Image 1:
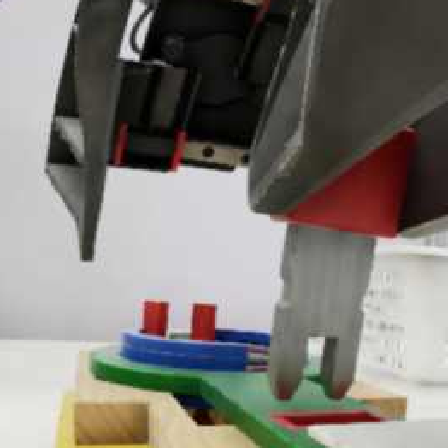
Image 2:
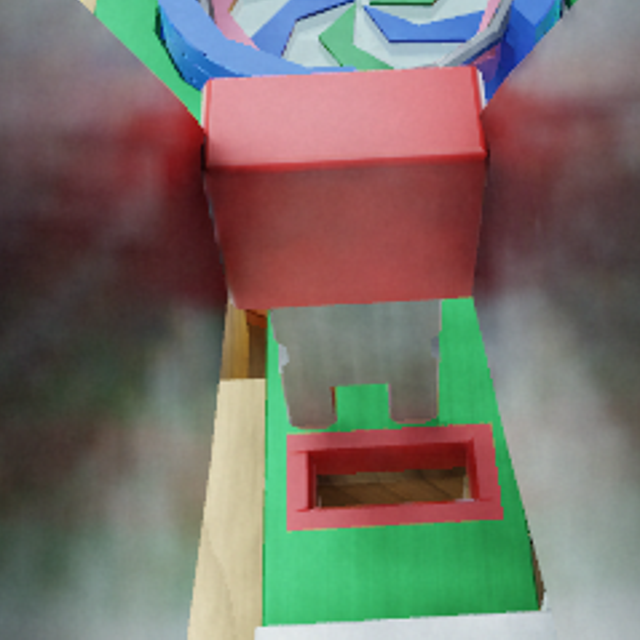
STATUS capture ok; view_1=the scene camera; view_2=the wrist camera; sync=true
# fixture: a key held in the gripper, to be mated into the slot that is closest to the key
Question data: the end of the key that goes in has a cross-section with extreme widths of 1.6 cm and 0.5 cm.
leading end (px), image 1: (308, 398)
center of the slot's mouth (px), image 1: (335, 419)
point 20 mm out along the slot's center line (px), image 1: (344, 307)
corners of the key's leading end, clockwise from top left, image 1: (269, 396), (337, 395), (345, 401), (275, 402)
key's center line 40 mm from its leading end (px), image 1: (341, 182)
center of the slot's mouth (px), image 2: (391, 475)
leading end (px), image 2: (363, 417)
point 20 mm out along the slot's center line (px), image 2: (387, 368)
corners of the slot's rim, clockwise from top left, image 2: (311, 454), (469, 445), (475, 497), (311, 506)
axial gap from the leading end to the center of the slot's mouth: 3 mm
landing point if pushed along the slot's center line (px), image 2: (364, 430)
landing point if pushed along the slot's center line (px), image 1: (307, 412)
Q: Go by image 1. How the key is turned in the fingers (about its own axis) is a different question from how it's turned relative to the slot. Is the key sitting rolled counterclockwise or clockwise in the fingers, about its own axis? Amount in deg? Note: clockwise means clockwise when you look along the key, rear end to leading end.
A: counterclockwise, 0.2°
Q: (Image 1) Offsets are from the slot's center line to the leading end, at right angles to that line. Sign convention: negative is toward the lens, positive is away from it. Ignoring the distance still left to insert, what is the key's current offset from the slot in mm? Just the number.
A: 4
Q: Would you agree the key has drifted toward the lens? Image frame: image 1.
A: No
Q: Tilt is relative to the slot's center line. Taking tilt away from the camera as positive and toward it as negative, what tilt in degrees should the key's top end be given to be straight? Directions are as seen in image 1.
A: +6.0°
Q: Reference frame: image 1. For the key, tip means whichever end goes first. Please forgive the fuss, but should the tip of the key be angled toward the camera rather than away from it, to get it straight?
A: Yes
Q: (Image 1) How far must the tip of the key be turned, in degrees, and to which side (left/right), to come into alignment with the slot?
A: 3.4 degrees, right
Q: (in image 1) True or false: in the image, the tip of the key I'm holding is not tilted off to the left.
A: False
